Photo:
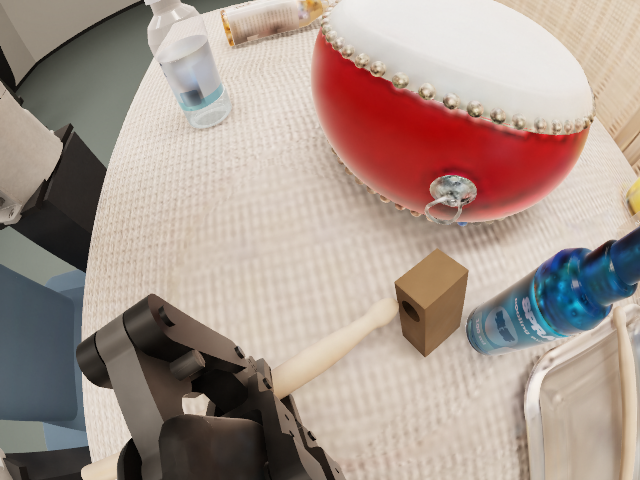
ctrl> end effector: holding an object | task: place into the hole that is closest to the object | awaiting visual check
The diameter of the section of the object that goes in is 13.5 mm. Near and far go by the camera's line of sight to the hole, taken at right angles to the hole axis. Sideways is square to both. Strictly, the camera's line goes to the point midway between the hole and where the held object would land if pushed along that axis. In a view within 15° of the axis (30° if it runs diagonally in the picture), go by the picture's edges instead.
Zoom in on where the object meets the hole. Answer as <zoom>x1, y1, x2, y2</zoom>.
<zoom>330, 260, 460, 390</zoom>
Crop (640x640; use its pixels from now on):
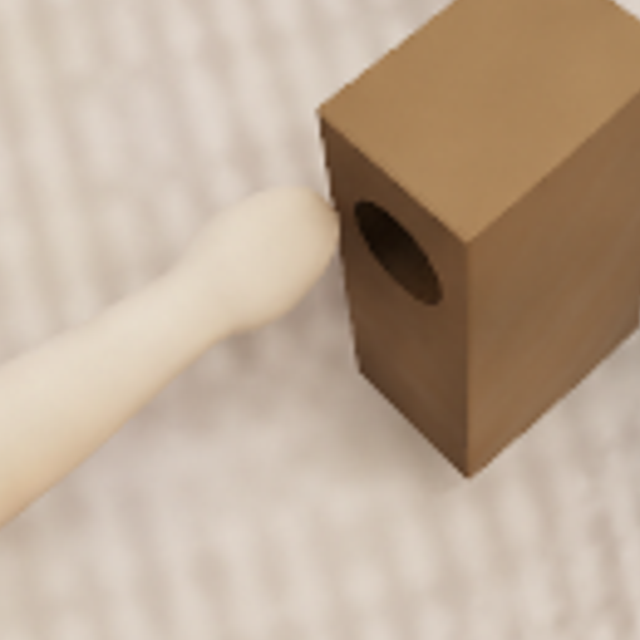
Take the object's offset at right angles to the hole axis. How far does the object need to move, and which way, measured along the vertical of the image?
9.1 mm toward the bottom
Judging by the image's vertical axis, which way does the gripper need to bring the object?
Down
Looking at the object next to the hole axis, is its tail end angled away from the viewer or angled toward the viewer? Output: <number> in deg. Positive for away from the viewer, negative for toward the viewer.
-1
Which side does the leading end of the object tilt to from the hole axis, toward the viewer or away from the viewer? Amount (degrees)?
1° away
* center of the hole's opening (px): [397, 253]
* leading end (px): [326, 205]
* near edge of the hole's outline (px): [415, 240]
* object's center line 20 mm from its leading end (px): [184, 313]
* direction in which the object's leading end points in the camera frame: [0.82, -0.53, 0.22]
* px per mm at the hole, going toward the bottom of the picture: 8.9
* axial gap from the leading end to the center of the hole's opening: 2.5 mm
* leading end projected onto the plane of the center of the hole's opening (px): [343, 192]
